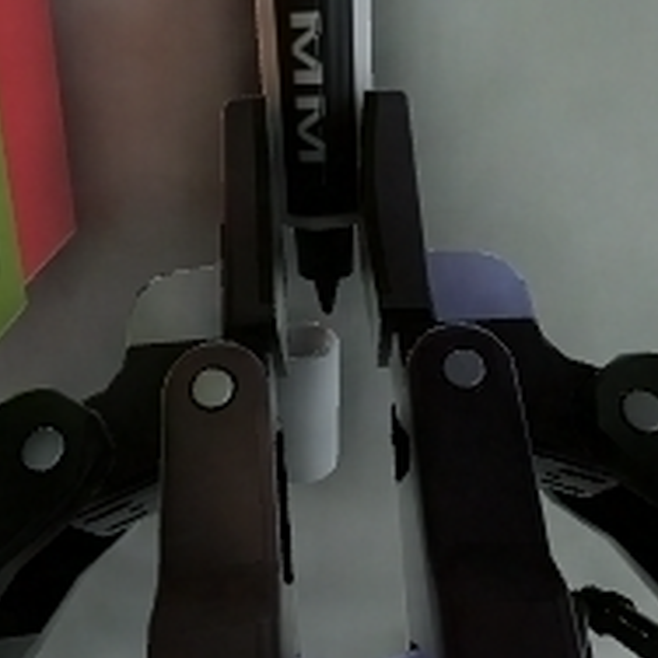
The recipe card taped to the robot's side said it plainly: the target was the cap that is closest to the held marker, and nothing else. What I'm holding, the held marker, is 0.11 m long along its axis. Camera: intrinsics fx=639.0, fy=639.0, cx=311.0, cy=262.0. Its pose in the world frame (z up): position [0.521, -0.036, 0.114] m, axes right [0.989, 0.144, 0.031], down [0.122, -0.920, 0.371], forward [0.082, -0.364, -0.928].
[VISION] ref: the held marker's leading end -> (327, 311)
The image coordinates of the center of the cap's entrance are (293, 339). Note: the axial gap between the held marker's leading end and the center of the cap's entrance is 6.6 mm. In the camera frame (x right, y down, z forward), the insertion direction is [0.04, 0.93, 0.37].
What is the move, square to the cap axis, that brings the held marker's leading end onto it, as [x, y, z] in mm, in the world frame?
[-6.3, -1.2, -2.2]
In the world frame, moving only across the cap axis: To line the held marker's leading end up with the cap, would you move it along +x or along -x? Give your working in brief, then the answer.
Move right ≈ -6.5 mm, along [0.98, 0.18, 0.01]
Move farther from the camera ≈ 2.1 mm, along [0.01, 0.00, -1.00]
x: -6.5 × 0.98 + 2.1 × 0.01 = -6.3 mm
=> -x
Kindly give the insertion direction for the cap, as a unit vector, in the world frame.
[0.18, -0.98, 0.00]
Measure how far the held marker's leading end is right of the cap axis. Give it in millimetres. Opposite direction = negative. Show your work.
Leading end at (327, 311), cap at (293, 339)
Gap along the axis ≈ 6.6 mm
Pushed straight in, it lands at (328, 343)
Its miss has a component of 35.0 px right
Scale that way ≈ 5.43 px/mm
Offset = 35.0 / 5.43 = 6.4 mm
=> +6.4
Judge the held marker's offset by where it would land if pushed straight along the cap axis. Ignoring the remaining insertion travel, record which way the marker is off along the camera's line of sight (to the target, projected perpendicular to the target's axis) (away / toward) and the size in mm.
Toward, 2.1 mm
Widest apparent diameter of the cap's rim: 65 px
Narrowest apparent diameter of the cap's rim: 31 px
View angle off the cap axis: 61 deg
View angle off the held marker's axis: 64 deg
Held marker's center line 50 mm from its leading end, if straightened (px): (317, 11)
